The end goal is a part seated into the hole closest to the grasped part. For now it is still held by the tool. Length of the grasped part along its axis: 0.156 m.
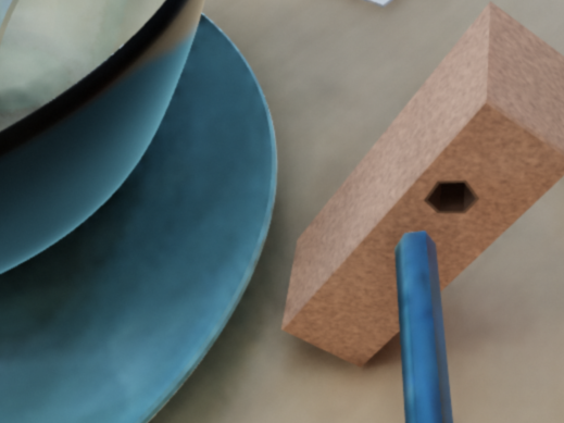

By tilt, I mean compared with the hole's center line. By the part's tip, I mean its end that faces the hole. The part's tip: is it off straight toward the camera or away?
Away, by 3°.
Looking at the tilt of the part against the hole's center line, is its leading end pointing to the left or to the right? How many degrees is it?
7° left
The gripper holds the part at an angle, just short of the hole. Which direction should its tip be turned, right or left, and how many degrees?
Right, 7 degrees
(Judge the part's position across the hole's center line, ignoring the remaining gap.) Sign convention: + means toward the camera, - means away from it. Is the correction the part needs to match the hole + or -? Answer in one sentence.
The correction is -.
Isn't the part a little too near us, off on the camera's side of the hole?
Yes
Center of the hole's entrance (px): (451, 197)
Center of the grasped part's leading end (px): (415, 242)
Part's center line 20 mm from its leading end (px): (421, 319)
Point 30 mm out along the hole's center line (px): (444, 307)
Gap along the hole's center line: 0.0207 m
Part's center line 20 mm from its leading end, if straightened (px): (407, 324)
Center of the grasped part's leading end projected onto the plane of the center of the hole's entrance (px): (421, 167)
